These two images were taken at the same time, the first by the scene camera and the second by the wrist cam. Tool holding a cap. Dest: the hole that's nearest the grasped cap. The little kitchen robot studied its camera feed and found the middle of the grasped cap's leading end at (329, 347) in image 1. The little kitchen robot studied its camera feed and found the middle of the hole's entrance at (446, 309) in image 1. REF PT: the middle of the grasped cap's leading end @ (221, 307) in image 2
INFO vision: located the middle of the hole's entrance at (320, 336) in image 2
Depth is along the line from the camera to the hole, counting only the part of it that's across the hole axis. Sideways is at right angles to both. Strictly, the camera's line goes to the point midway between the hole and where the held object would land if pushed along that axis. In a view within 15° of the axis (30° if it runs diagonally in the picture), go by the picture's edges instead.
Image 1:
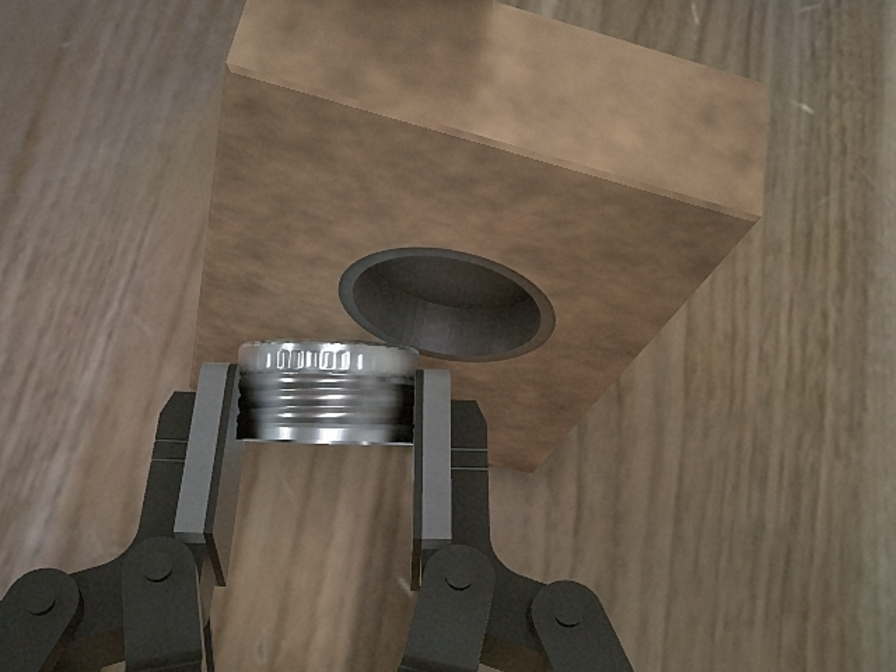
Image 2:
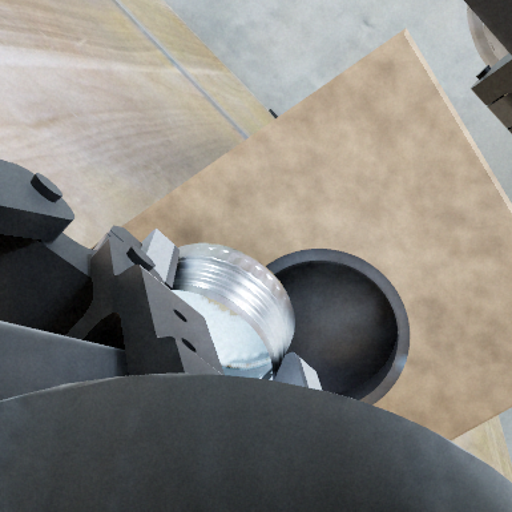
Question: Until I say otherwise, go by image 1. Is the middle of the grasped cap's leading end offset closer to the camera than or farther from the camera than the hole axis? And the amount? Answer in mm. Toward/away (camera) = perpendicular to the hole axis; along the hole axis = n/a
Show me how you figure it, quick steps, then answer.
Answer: Image 1: leading end at (329, 347), hole at (446, 309)
Image 2: leading end at (221, 307), hole at (320, 336)
Let g be the gap along the axis, d the offset away from image 1's camera, and s the offset to the right in image 1
s ≈ -20.4 mm
In image 1 it looks 11.6 mm out along the axis: 0.87 g + 0.5 d + 0.03 s = 11.6
In image 2 it looks -0.2 mm out along the axis: 0.3 g + 0.77 d + 0.56 s = -0.2
Solving: g = 7.3 mm, d = 11.7 mm
Answer: 11.7 mm farther

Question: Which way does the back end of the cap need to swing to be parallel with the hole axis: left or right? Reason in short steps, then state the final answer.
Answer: Leading end at (329, 347)
10 mm back along its center line: (328, 398)
If it were straight, that would be at (319, 392)
The difference has a component of 9.4 px right
At about 5.19 px/mm, that's 9.4 / 5.19 = 1.8 mm
Its back end leans asin(1.8 / 10) = 10° that way, so its leading end points left
Answer: Left

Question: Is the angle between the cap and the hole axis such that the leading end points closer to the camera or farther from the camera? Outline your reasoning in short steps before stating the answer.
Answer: If it were straight, the cap would be seen about 63° from end-on
It's seen about 84° from end-on
Its back end leans 84 - 63 = 21° farther from the camera, so its leading end points closer to the camera
Answer: Closer

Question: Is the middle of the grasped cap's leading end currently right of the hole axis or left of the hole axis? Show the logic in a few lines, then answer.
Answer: Leading end at (329, 347), hole at (446, 309)
Gap along the axis ≈ 7.3 mm
Pushed straight in, it lands at (337, 315)
Its miss has a component of 104.9 px left
Scale that way ≈ 5.13 px/mm
Offset = 104.9 / 5.13 = 20.4 mm
Answer: Left
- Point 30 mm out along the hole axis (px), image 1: (419, 452)
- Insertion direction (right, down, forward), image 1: [0.16, -0.86, 0.48]
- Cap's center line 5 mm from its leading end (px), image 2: (214, 320)
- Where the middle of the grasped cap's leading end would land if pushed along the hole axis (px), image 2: (227, 299)
